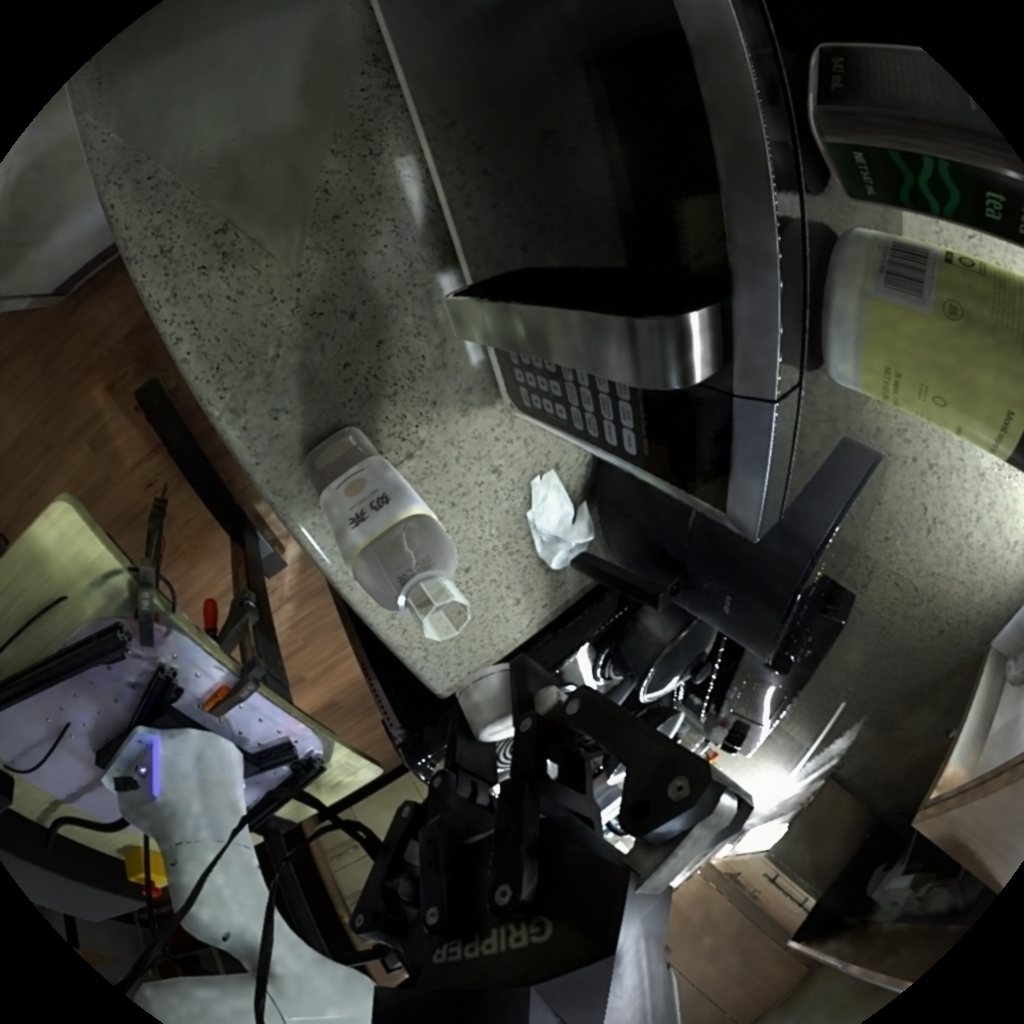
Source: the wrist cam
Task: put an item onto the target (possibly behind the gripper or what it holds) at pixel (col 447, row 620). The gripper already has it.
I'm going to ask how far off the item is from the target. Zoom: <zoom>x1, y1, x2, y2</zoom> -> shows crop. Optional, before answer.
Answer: <zoom>340, 580, 580, 820</zoom>
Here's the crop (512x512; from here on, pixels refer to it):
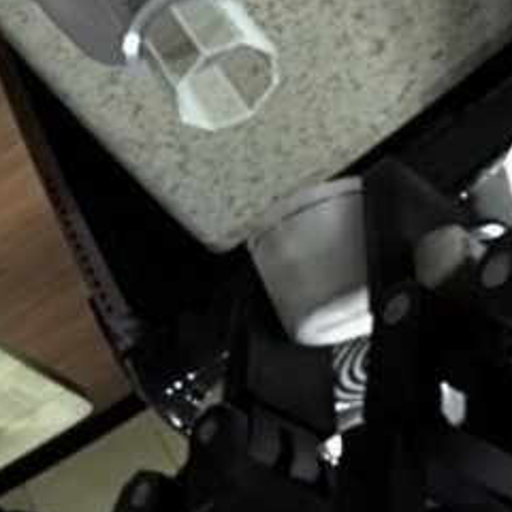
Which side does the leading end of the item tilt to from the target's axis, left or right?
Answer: right
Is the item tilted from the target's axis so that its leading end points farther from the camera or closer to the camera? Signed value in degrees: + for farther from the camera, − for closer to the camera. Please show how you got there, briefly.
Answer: If it were straight, the item would be seen about 59° from end-on
It's seen about 65° from end-on
Its tail end leans 65 - 59 = 6° farther from the camera, so its leading end points closer to the camera
So: -6
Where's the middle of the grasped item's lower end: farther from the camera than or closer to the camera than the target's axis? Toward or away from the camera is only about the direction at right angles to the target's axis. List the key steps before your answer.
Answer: Leading end at (319, 217), target at (228, 86)
Gap along the axis ≈ 37.1 mm
Pushed straight on, it lands at (235, 104)
Its miss has a component of 18.5 px farther from the camera
Scale that way ≈ 2.91 px/mm
Offset = 18.5 / 2.91 = 6.4 mm
So: farther
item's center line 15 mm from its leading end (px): (348, 279)
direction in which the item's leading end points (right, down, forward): [-0.40, -0.60, 0.69]
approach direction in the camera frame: [-0.54, -0.44, 0.72]
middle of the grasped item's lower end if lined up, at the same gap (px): (313, 200)
